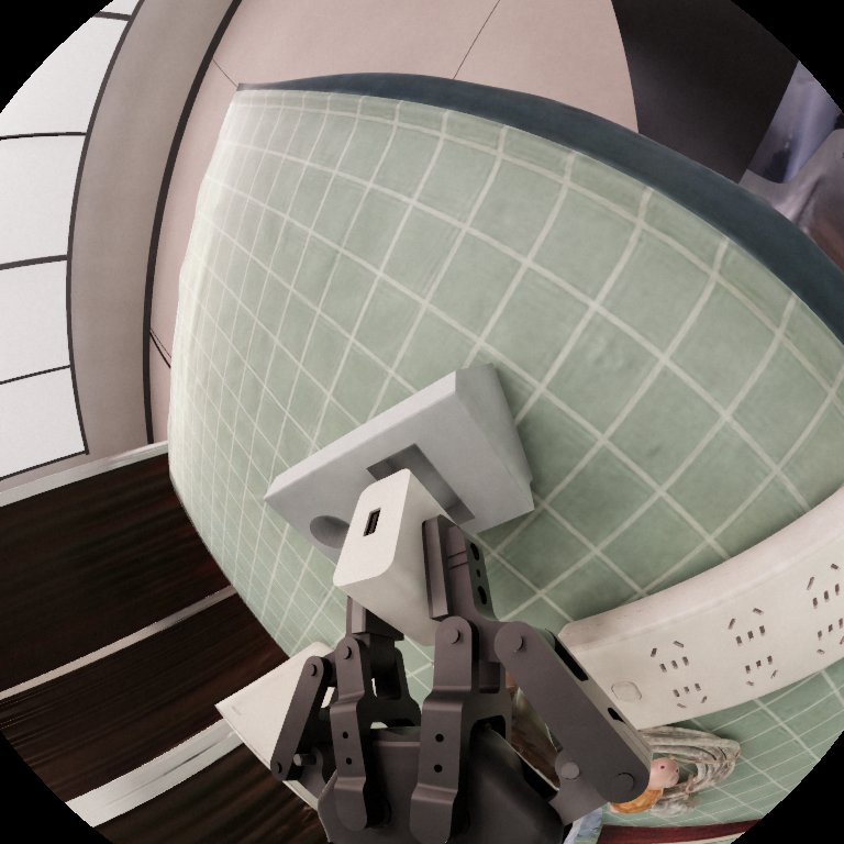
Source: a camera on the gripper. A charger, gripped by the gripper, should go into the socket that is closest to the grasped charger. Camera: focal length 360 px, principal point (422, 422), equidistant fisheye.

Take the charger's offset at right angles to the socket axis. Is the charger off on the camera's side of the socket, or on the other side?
the other side

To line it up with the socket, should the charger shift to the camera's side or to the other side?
the camera's side

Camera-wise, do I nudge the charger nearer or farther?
nearer
